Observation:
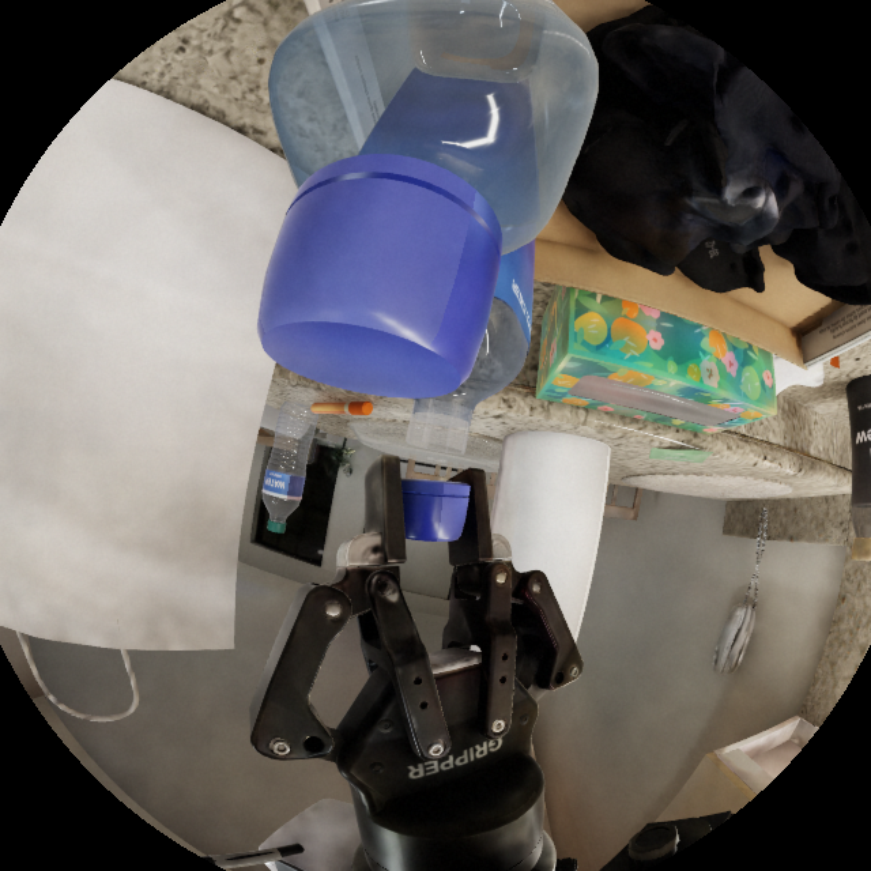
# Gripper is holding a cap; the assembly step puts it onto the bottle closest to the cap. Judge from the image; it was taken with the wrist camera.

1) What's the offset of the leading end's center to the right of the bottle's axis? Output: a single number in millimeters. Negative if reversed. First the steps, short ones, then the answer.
Leading end at x=429, y=481, bottle at x=435, y=447
Gap along the axis ≈ 14.2 mm
Pushed straight on, it lands at x=436, y=445
Its miss has a component of 0.1 px to the right
Scale that way ≈ 2.49 px/mm
Offset = 0.1 / 2.49 = 0.0 mm
Answer: 0.0

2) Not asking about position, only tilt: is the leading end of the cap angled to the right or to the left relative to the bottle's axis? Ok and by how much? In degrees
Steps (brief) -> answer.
Leading end at x=429, y=481
20 mm back along its center line: x=425, y=532
If it were straight, that would be at x=419, y=531
The difference has a component of 6.1 px to the right
At about 2.6 px/mm, that's 6.1 / 2.6 = 2.3 mm
Its back end leans asin(2.3 / 20) = 7° that way, so its leading end points to the left
Answer: Left, 7 degrees

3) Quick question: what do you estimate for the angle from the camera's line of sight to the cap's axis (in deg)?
88 degrees

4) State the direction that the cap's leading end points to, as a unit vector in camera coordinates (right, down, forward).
[0.07, -0.98, 0.17]

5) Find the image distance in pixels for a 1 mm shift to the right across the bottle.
2.4
